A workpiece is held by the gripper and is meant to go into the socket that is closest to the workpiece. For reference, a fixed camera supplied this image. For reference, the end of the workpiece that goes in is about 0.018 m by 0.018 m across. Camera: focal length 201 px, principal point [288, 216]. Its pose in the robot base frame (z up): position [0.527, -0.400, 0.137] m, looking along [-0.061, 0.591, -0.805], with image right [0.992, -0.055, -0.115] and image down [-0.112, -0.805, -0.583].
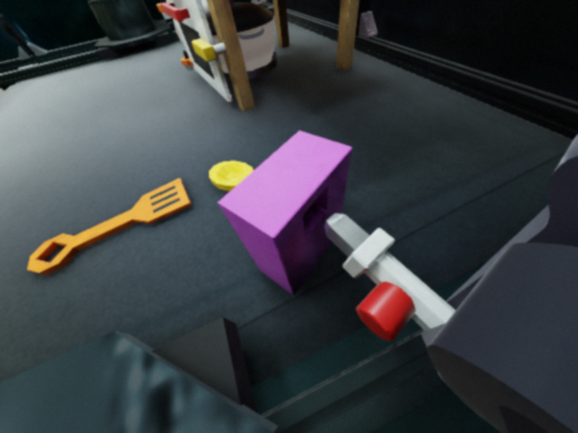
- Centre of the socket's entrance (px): [316, 213]
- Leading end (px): [329, 219]
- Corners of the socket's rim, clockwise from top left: [328, 184], [326, 211], [305, 239], [302, 215]
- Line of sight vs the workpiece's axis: 77°
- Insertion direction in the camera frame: [-0.79, -0.44, 0.43]
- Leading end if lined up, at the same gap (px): [327, 218]
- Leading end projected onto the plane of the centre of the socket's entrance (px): [317, 214]
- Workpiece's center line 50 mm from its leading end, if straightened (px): [451, 281]

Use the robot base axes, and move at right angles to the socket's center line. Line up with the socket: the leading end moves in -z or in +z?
+z

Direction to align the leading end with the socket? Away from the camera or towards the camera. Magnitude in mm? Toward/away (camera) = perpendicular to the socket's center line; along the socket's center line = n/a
Towards, 2.7 mm

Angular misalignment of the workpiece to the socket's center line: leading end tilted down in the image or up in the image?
Up

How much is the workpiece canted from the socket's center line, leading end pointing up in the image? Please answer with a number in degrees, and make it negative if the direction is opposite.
+15

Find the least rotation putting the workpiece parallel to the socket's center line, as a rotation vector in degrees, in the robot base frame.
[-6, -7, 12]

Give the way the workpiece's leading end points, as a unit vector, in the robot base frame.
[-0.60, 0.79, 0.16]

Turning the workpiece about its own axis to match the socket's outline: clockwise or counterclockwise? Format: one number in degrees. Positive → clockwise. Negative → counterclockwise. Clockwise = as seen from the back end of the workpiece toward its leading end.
0
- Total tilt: 15°
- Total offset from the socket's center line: 2.7 mm
